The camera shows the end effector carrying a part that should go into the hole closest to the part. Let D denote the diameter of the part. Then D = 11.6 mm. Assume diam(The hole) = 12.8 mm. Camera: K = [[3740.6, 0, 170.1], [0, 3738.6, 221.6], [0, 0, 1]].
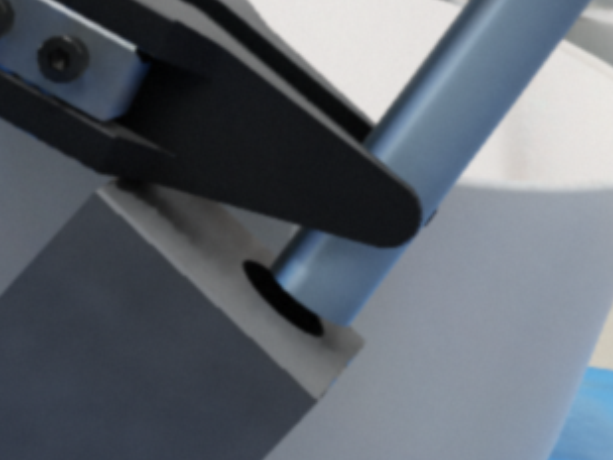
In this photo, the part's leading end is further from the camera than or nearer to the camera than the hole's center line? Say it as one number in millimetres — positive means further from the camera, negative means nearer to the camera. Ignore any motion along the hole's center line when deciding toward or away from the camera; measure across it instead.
-0.6

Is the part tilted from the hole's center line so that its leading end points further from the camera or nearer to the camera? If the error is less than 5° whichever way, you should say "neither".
neither

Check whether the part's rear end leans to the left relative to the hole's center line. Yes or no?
yes

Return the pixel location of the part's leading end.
[310, 295]

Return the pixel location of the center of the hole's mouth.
[283, 298]

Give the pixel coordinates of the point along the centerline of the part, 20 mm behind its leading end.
[409, 162]

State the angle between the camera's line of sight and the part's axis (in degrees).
76.0

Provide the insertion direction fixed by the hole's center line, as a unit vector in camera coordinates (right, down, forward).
[-0.65, 0.71, 0.27]

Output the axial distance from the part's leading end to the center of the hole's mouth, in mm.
2.7

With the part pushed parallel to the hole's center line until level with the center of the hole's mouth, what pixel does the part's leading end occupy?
[295, 311]

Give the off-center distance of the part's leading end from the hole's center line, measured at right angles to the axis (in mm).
2.2
